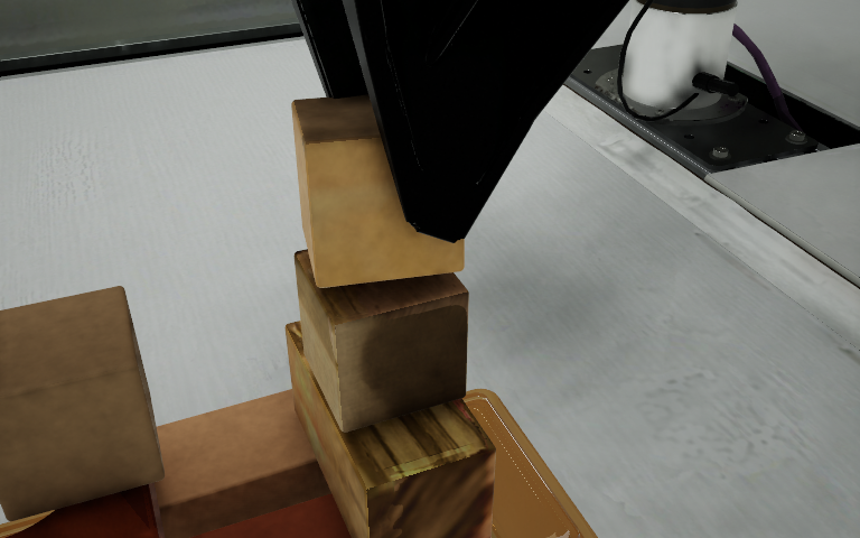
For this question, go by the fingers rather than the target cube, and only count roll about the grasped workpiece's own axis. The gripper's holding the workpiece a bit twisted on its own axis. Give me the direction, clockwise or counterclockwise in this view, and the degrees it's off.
Clockwise, 11°

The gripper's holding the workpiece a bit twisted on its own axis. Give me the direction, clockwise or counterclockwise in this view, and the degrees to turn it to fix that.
Counterclockwise, 11°

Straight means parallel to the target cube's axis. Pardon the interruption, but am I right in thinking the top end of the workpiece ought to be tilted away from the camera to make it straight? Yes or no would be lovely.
No

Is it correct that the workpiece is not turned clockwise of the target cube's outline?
No

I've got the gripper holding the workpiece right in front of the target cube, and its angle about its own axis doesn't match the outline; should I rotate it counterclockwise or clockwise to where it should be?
Rotate it 10° counterclockwise.

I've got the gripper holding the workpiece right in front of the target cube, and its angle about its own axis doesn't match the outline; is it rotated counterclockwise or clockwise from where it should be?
It's rotated 10° clockwise from where it should be.
